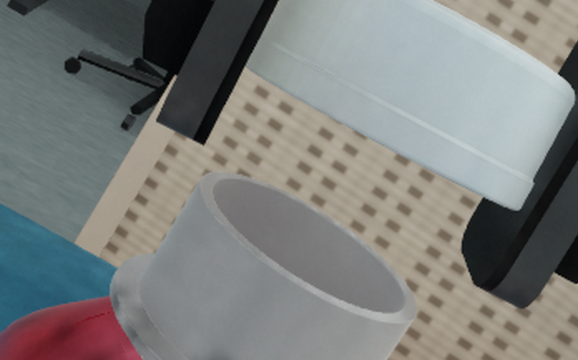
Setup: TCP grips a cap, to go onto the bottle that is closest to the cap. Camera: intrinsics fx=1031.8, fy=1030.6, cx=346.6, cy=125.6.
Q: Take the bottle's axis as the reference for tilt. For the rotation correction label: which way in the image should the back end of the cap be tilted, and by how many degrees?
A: Right, 5°

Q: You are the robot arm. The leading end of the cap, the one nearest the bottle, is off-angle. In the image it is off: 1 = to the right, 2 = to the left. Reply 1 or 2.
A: 1

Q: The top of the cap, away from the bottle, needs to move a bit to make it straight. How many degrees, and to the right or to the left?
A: 5° to the right

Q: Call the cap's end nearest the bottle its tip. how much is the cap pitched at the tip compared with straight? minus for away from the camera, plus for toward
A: +8°
